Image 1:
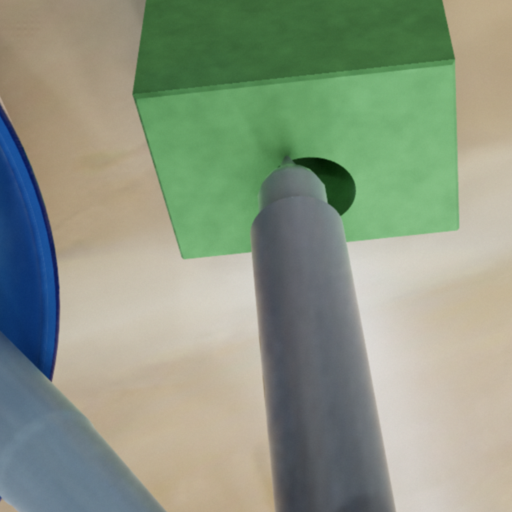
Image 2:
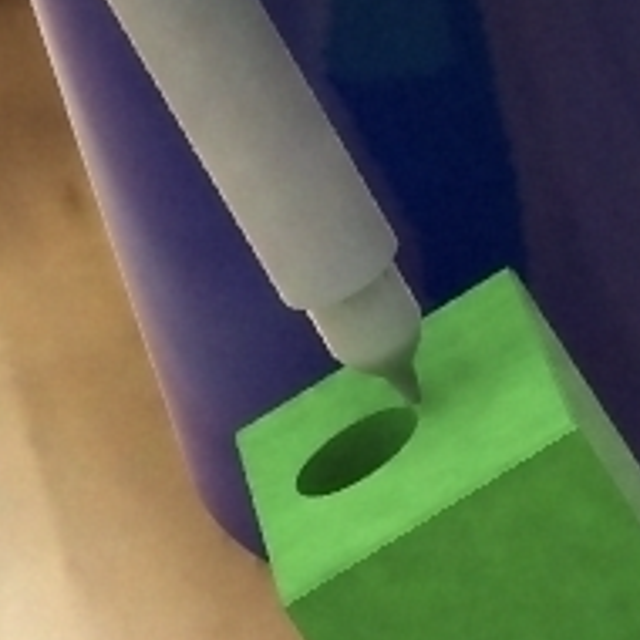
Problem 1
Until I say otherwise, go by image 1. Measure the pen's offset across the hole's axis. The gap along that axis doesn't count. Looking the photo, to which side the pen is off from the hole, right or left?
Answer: Left
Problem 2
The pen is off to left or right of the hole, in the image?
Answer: Left
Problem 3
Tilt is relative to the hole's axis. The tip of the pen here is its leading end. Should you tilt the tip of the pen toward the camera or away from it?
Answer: toward
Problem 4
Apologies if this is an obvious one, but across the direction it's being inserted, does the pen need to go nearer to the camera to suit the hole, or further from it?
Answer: further
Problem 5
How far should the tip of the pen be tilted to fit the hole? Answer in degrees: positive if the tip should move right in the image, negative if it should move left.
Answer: +4°
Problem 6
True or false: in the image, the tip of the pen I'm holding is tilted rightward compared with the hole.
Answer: False
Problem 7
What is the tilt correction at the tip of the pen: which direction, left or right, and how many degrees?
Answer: Right, 4°
